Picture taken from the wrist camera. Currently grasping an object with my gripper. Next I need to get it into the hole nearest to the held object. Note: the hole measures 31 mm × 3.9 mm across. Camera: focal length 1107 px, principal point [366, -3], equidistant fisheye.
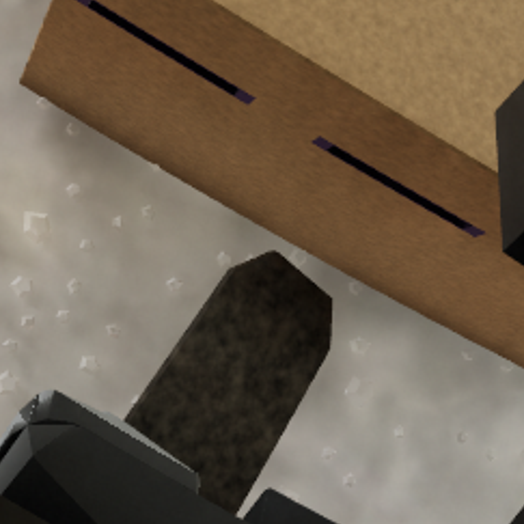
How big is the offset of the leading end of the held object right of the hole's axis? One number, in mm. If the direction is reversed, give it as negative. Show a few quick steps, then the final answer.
Leading end at [302, 275], hole at [399, 188]
Gap along the axis ≈ 20.2 mm
Pushed straight in, it lands at [344, 184]
Its miss has a component of 52.2 px left
Scale that way ≈ 5.26 px/mm
Offset = 52.2 / 5.26 = 9.9 mm
Answer: -9.9
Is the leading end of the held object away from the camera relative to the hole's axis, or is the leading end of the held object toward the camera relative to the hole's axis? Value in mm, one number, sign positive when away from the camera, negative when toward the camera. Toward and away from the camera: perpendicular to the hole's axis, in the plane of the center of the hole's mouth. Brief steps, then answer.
Leading end at [302, 275], hole at [399, 188]
Gap along the axis ≈ 20.2 mm
Pushed straight in, it lands at [344, 184]
Its miss has a component of 18.8 px away from the camera
Scale that way ≈ 1.88 px/mm
Offset = 18.8 / 1.88 = 10.0 mm
Answer: +10.0
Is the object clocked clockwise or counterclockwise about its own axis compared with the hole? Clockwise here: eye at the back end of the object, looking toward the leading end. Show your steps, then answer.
Across its leading end, its midline runs from [270, 247] to [333, 301]
Matched to the hole, that would run from [263, 247] to [340, 301]
So it's rolled about 19° clockwise
Answer: Clockwise
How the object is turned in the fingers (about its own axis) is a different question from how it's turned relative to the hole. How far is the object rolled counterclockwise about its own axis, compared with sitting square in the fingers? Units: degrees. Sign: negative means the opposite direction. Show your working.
Across its leading end, its midline runs from [270, 247] to [333, 301]
Square in the fingers, that would run from [264, 247] to [340, 301]
So it's rolled about 17° clockwise
Answer: -17
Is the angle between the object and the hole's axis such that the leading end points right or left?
Right
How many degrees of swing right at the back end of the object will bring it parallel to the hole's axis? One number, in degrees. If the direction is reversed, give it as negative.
+6
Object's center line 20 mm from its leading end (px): [247, 363]
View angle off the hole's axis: 69 degrees
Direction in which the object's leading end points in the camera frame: [0.48, -0.73, 0.48]
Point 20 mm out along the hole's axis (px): [358, 283]
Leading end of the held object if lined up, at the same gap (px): [358, 283]
